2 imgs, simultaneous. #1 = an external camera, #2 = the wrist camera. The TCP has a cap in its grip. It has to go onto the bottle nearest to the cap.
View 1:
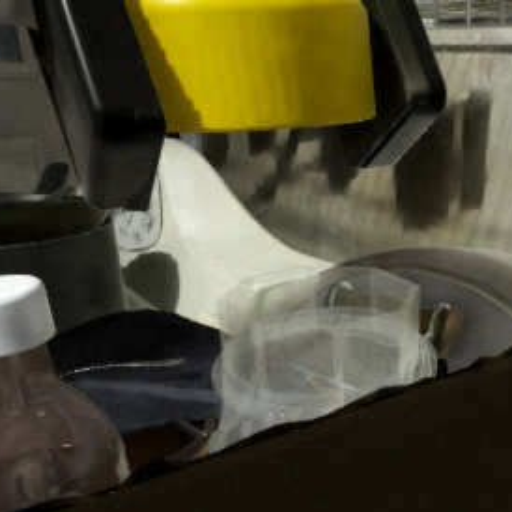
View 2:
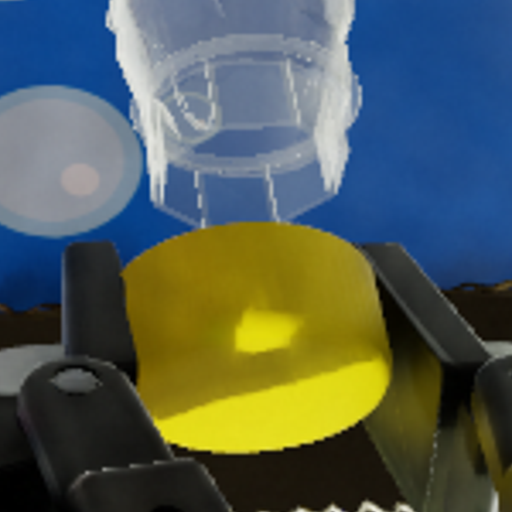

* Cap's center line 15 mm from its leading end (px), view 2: (255, 394)
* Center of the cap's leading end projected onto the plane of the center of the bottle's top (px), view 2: (218, 148)
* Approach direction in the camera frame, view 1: [0.00, 0.92, 0.39]
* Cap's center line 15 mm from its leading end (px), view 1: (235, 6)
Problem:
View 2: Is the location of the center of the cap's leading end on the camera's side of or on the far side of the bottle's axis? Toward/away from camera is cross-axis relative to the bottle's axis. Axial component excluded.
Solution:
Camera's side
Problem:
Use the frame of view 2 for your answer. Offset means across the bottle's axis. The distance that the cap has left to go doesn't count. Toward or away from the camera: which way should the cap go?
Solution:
Away from the camera
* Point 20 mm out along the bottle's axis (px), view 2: (268, 296)
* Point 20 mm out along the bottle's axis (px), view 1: (314, 157)
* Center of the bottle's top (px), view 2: (249, 179)
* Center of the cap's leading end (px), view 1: (249, 123)
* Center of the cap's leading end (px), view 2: (240, 294)
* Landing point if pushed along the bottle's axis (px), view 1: (263, 285)
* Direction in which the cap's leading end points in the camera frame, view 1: [0.04, 0.93, 0.35]
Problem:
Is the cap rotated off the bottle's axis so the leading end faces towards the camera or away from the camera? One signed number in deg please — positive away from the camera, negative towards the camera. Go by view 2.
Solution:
3
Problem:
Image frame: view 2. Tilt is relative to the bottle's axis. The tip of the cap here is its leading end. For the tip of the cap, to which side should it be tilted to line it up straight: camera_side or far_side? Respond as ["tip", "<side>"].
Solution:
["tip", "camera_side"]
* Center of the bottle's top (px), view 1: (321, 292)
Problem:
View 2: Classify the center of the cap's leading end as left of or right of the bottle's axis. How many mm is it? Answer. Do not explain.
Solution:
Left, 3.7 mm
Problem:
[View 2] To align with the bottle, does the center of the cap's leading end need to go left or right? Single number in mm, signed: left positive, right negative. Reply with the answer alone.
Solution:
-3.7
